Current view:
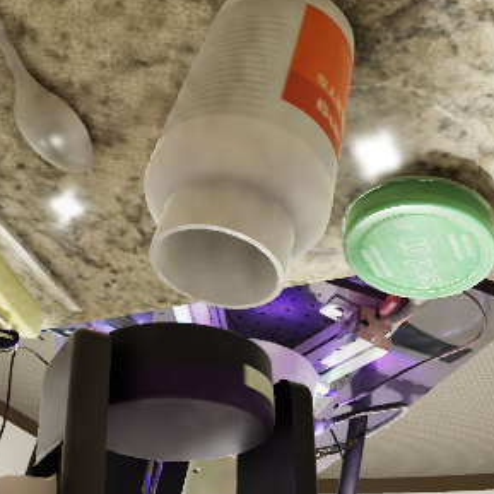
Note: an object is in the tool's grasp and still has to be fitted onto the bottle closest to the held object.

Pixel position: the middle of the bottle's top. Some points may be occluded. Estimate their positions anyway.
(215, 270)
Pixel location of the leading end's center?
(175, 368)
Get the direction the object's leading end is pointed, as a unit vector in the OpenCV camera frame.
[-0.04, -0.84, 0.55]
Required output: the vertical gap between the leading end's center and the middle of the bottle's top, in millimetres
31.4 mm
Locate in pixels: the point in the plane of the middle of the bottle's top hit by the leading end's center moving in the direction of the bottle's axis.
(210, 250)
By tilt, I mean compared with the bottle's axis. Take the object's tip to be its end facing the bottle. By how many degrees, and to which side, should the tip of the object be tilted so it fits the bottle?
13° to the right
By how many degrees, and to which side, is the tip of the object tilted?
13° to the left
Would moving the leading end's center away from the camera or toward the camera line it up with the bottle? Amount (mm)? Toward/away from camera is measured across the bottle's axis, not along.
Away, 7.3 mm
